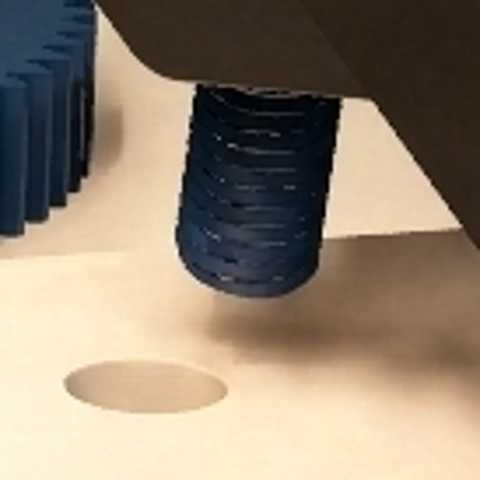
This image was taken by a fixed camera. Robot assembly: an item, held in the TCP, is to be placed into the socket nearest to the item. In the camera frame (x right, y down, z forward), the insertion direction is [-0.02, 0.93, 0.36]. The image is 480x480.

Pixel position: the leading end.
(245, 253)
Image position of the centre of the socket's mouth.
(146, 384)
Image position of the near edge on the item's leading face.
(242, 297)
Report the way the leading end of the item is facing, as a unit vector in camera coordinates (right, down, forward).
[-0.08, 0.78, 0.63]
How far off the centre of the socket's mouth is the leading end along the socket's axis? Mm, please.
5.8 mm
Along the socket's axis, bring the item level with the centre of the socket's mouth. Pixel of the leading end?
(241, 350)
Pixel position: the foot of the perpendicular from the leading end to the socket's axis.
(149, 286)
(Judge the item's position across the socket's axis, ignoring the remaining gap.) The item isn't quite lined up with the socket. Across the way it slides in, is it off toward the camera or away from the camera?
away
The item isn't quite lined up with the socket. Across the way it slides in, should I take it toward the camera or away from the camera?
toward
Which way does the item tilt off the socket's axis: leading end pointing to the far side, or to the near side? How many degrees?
17.5 degrees to the far side
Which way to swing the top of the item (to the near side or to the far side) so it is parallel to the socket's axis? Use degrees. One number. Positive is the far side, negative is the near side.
17.5
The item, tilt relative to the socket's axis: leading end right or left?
Left
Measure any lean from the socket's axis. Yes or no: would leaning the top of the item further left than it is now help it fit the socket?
yes
